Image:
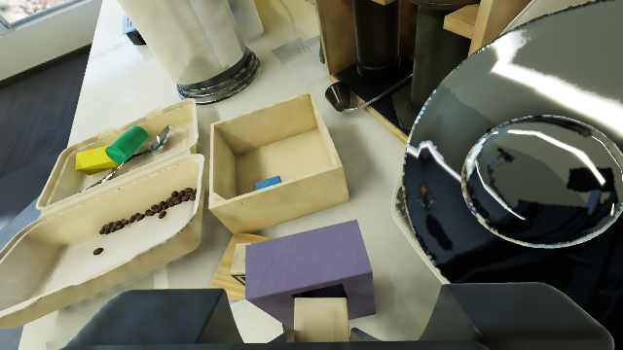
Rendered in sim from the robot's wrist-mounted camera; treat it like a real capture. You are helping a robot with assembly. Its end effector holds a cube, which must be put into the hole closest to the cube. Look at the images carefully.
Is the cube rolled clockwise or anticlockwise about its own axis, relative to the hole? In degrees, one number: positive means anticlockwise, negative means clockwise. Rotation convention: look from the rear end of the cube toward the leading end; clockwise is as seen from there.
-12.2

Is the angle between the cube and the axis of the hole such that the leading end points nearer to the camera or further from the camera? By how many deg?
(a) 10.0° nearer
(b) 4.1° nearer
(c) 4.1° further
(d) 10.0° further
c

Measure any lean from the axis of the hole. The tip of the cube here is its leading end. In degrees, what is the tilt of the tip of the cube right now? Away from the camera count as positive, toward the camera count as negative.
+4.1°

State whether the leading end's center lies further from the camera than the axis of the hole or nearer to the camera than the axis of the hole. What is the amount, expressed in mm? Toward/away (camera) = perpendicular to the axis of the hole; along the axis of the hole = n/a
Further, 1.7 mm

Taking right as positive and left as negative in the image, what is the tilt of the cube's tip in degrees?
8.0°

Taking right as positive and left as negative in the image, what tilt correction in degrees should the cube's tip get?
-8.0°
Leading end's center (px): [320, 306]
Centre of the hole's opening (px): [321, 296]
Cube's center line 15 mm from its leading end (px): [320, 334]
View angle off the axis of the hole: 74.4°
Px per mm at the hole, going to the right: 1.6
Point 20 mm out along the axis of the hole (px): [327, 333]
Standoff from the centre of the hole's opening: 5.0 mm
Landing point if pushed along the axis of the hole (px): [318, 297]
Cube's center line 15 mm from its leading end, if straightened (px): [324, 334]
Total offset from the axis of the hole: 2.3 mm
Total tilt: 9.0°
